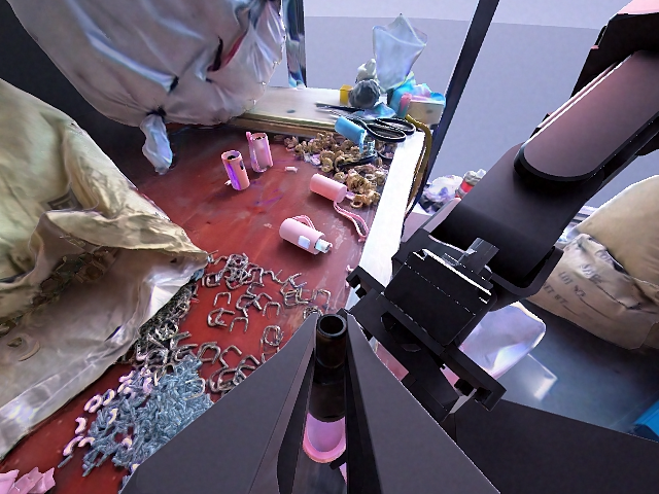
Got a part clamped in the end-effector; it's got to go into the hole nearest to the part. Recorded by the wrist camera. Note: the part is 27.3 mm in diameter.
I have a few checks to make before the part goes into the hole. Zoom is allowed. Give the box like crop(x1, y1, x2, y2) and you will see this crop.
crop(180, 264, 410, 494)
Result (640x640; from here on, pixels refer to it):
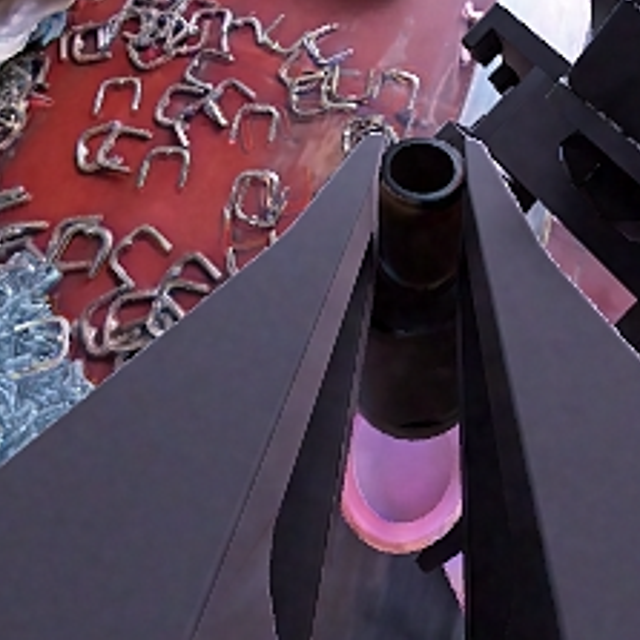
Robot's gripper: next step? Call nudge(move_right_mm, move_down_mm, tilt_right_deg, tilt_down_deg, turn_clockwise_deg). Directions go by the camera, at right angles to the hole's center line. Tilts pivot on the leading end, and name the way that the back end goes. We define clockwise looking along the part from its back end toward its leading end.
nudge(-2.2, 13.2, -1, 22, 0)
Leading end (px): [413, 362]
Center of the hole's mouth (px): [402, 452]
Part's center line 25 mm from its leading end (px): [416, 280]
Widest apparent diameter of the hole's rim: 167 px
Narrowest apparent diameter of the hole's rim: 130 px
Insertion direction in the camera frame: [-0.01, 0.64, 0.77]
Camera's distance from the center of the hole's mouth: 17.0 cm
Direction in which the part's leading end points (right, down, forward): [-0.03, 0.88, 0.47]
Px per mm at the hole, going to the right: 4.7
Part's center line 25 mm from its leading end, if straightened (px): [413, 341]
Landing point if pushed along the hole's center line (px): [412, 377]
